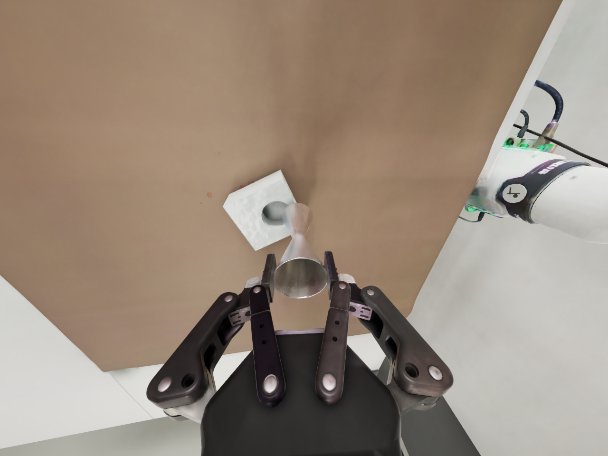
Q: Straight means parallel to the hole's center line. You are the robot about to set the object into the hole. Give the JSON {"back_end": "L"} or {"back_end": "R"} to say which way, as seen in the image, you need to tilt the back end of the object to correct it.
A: {"back_end": "R"}

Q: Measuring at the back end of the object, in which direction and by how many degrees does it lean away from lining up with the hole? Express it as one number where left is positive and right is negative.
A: +7°

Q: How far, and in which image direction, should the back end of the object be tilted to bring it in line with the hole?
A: 7° to the right

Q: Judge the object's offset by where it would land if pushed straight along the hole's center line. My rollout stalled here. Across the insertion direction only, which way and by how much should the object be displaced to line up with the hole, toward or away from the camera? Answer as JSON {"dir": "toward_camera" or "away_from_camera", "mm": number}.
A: {"dir": "toward_camera", "mm": 3.8}

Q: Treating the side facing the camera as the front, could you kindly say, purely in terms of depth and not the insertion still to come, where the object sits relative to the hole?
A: Behind it

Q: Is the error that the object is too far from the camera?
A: Yes

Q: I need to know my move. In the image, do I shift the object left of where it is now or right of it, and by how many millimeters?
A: Left of it, 27.4 mm

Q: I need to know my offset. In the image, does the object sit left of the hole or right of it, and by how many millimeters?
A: Right of it, 27.4 mm
